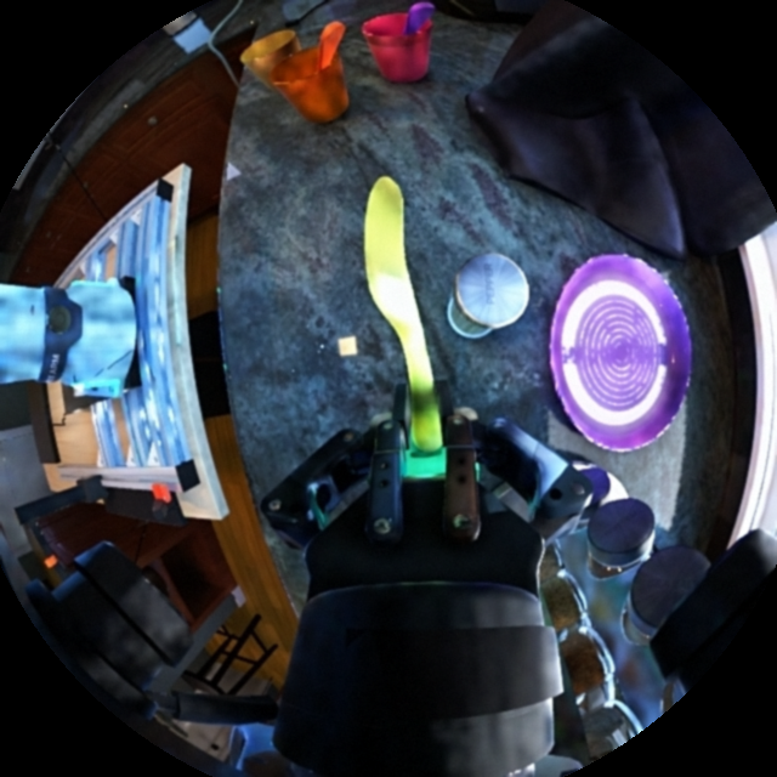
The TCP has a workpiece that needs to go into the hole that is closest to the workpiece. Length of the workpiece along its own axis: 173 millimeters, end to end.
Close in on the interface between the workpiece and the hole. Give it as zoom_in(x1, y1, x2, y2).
zoom_in(360, 370, 490, 500)
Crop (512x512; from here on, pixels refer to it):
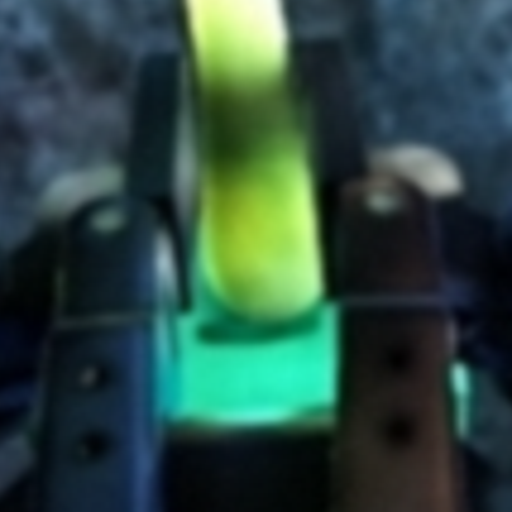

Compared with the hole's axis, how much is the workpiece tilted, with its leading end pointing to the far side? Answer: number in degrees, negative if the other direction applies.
1
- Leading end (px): x=276, y=313
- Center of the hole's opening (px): x=257, y=331
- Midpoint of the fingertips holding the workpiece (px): x=246, y=98
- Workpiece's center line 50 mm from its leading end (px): x=236, y=100
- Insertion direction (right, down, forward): [0.17, 0.81, 0.56]
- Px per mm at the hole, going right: 5.5
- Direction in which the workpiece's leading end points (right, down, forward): [0.22, 0.79, 0.57]
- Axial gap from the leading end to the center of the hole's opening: 1.0 mm
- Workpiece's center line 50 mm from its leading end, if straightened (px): x=249, y=95
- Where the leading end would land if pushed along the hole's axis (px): x=276, y=317
